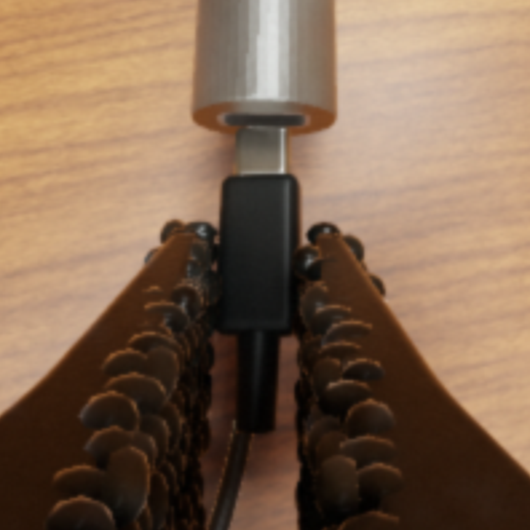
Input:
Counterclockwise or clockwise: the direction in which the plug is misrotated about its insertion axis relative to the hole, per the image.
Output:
counterclockwise
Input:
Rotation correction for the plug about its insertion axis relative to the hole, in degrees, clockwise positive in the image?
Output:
+9
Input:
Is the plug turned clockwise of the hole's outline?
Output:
No.
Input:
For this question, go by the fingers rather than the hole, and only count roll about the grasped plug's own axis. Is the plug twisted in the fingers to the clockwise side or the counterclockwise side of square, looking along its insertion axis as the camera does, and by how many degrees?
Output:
the counterclockwise side, 10 degrees
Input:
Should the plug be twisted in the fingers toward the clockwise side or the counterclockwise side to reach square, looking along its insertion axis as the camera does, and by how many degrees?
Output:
the clockwise side, 10 degrees
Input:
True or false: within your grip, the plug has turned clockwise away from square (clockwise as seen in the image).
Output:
False
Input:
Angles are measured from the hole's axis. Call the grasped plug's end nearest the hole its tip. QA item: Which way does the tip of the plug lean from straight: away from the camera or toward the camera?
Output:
The tip leans 5° away from the camera.
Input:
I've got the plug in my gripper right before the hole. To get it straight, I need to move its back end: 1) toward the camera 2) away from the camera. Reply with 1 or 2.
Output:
2
